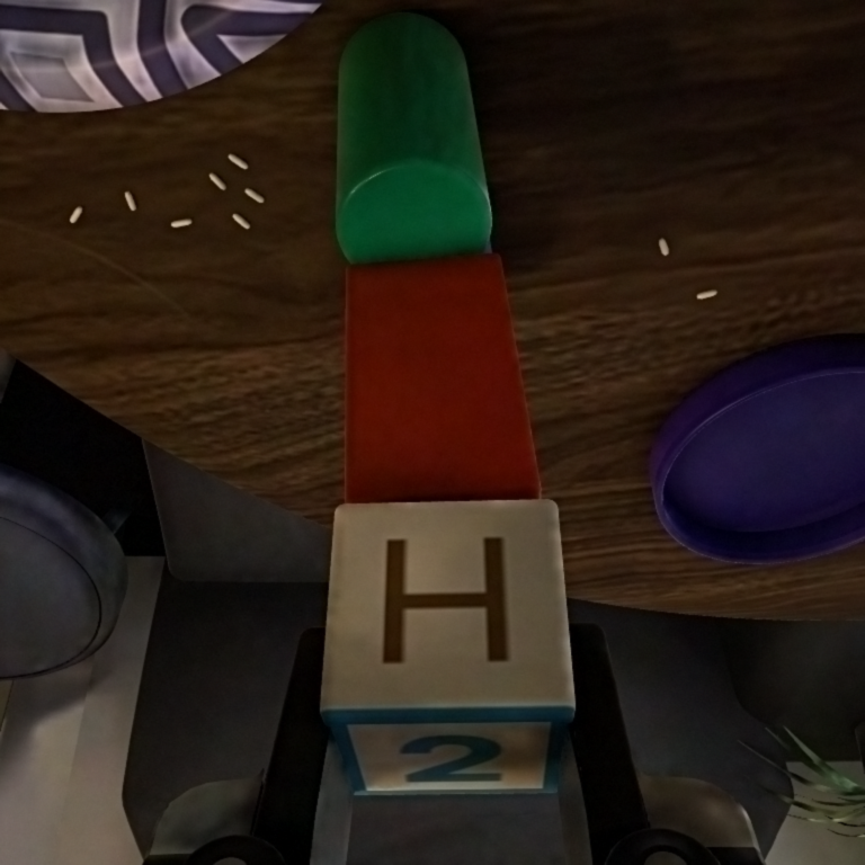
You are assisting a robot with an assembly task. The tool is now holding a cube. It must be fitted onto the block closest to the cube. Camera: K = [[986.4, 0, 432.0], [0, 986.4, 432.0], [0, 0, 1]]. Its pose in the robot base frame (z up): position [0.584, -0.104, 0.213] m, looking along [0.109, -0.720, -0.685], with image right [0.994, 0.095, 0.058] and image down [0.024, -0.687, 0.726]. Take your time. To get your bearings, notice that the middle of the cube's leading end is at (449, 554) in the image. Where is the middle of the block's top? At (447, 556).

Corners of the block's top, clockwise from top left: (343, 504), (543, 488), (538, 600), (364, 614)
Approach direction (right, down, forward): [-0.06, -0.73, 0.69]
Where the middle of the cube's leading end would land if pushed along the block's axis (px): (446, 522)
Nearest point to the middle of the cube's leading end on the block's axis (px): (450, 588)

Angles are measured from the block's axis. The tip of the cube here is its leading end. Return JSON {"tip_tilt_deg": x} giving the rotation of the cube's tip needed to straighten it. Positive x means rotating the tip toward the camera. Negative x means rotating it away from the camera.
{"tip_tilt_deg": -5.5}

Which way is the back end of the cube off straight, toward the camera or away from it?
Away from the camera, by 5.5°.

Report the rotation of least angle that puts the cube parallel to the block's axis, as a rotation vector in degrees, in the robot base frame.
[-6, 3, 0]

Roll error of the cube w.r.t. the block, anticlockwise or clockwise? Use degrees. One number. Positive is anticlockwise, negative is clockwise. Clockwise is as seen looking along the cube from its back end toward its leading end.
-0.3

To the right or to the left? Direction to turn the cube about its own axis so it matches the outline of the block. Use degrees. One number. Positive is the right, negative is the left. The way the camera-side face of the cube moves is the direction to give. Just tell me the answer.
-0.3

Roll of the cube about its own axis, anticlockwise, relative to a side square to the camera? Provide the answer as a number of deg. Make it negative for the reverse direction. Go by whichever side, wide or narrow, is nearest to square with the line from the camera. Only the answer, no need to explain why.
1.6

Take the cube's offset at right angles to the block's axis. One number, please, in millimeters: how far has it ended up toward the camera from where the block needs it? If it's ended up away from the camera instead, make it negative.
+8.8 mm

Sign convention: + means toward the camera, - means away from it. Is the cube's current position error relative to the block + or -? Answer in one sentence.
The error is +.

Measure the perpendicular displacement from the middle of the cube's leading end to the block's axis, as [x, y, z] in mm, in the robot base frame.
[1.1, -8.7, 0.0]

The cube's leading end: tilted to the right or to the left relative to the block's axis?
Right
